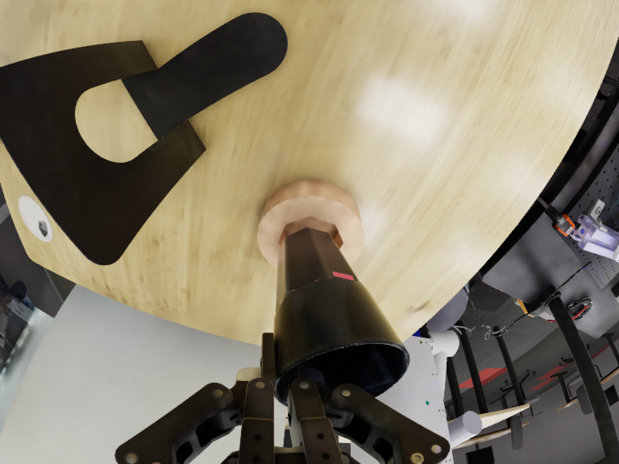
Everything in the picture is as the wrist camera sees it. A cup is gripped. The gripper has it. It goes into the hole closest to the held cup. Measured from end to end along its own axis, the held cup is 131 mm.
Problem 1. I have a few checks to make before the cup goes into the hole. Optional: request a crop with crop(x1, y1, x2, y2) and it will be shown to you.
crop(220, 170, 480, 430)
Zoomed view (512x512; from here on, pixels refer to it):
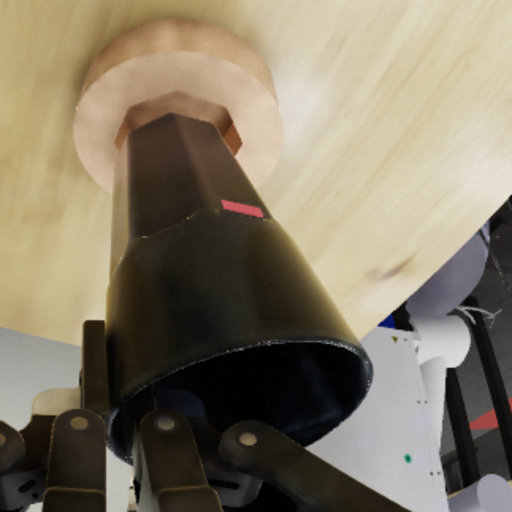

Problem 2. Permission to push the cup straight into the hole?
Not yet. Swing the cup's back end 10 degrees left and 9 degrees to the far side, pivoting on its leading end. Shift the cup 2 mm right and 5 mm to the near side. Then guide it straight in.

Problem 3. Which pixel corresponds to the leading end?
[171, 162]

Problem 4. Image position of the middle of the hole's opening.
[178, 143]

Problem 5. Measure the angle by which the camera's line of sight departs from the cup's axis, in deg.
35

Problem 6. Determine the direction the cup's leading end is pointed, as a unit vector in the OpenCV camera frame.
[-0.16, -0.49, 0.86]

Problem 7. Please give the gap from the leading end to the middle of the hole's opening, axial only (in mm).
8

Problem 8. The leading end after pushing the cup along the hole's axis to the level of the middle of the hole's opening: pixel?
[172, 150]

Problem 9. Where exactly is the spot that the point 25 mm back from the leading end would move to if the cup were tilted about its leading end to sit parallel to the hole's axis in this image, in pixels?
[170, 202]

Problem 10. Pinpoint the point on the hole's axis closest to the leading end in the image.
[177, 154]

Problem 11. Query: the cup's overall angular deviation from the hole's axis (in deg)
14
